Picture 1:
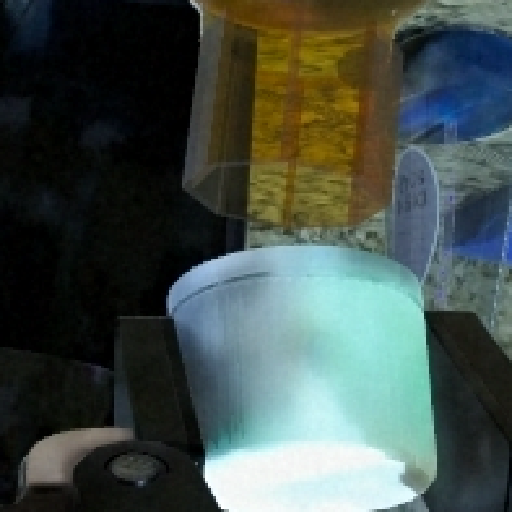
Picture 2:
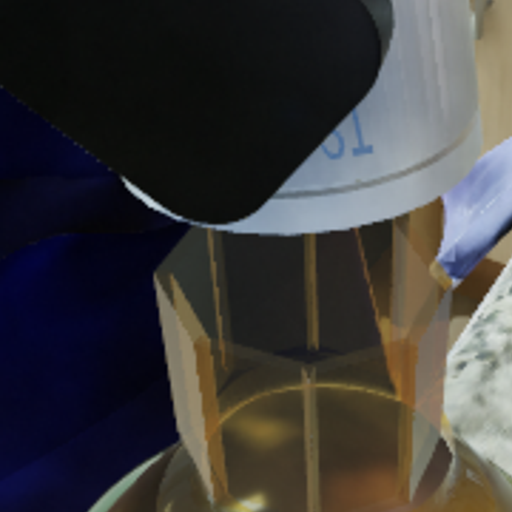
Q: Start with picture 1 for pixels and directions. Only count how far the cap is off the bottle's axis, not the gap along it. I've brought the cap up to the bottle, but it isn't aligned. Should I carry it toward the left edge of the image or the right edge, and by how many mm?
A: The left edge, 2.3 mm
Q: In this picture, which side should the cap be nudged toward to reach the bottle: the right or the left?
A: It should be nudged toward the left.
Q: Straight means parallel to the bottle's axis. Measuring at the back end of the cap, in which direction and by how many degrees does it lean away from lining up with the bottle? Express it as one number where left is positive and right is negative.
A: -7°
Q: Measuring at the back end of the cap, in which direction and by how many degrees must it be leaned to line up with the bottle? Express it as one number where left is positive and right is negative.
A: +7°
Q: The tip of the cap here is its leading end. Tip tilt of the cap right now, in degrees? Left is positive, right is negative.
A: +7°
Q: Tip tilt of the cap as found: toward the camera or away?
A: As found, the tip is tilted 9° away from the camera.
